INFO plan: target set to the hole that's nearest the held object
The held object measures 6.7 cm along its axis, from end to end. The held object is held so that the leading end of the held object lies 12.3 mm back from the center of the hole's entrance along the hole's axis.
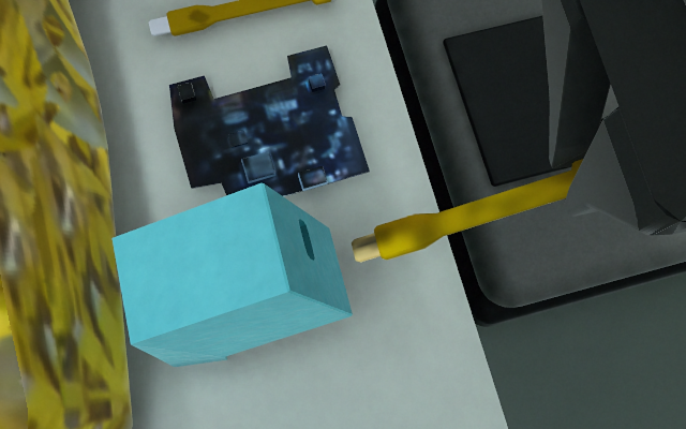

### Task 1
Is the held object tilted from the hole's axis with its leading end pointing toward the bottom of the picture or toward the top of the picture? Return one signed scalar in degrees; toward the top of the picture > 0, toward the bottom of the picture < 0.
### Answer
1
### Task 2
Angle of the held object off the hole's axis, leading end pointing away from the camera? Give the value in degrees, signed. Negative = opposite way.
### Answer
0
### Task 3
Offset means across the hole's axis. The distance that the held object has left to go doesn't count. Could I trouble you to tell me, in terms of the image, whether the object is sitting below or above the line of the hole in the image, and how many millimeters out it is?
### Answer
Below, 7.3 mm
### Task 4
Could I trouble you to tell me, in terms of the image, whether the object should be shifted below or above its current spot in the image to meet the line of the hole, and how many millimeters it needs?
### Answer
Above, 7.3 mm
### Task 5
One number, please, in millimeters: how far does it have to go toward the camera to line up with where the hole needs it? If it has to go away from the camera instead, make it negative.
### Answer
-4.0 mm
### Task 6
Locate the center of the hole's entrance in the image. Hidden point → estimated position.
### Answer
[306, 239]
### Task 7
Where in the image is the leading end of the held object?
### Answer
[354, 251]
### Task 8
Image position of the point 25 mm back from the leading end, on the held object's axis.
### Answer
[443, 223]
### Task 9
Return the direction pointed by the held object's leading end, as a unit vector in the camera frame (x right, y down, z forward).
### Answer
[-0.93, 0.30, 0.22]
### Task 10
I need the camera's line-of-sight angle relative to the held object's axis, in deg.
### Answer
77
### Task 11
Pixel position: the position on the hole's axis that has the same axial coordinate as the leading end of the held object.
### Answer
[348, 225]
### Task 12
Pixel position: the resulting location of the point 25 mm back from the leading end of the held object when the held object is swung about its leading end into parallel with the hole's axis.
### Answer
[442, 221]
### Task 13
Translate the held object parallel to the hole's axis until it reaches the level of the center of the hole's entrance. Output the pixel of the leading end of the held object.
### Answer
[311, 266]
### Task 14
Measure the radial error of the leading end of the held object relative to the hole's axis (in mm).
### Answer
8.4
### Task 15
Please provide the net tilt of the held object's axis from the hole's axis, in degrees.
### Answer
1
